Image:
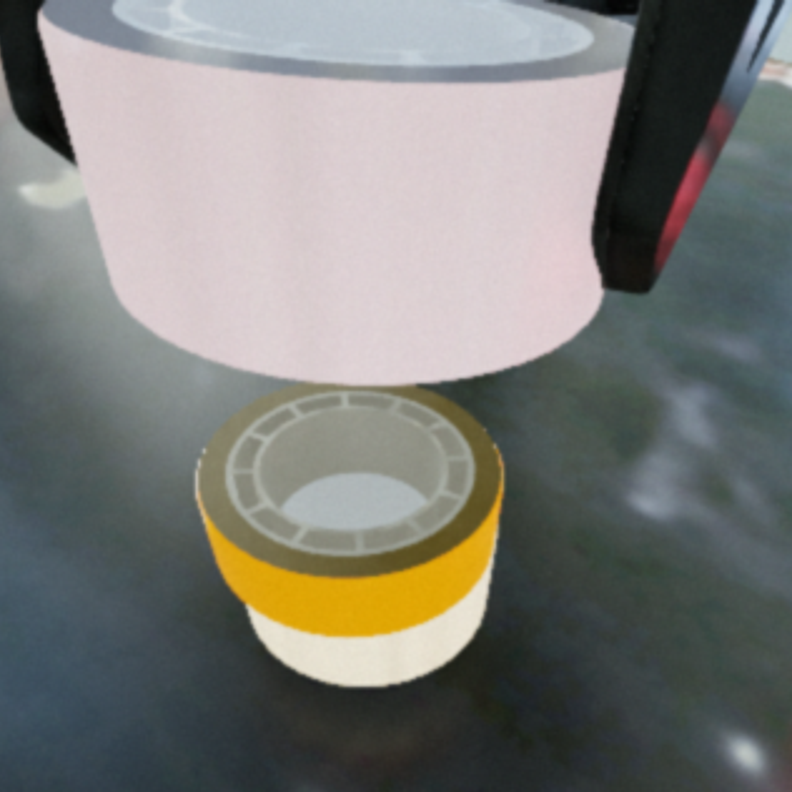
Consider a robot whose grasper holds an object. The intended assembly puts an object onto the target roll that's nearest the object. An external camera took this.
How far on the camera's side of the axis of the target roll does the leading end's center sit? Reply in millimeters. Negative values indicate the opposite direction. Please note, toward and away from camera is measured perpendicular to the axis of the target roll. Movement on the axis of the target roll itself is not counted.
10
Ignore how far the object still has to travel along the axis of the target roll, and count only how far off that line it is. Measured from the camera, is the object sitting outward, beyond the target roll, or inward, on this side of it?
Inward
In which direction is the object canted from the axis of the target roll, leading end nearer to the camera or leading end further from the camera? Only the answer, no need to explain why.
Nearer
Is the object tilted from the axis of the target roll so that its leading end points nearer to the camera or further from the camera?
Nearer
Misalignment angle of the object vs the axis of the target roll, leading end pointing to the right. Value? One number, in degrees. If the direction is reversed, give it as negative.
-2
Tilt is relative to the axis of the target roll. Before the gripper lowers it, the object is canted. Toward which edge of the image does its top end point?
Right
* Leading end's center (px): [364, 265]
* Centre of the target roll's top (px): [351, 464]
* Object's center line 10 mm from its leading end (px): [362, 134]
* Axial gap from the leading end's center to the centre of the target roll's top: 32 mm
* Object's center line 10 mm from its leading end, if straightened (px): [358, 137]
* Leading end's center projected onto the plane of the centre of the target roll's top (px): [374, 515]
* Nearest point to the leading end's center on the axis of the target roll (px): [332, 216]
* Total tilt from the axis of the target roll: 5°
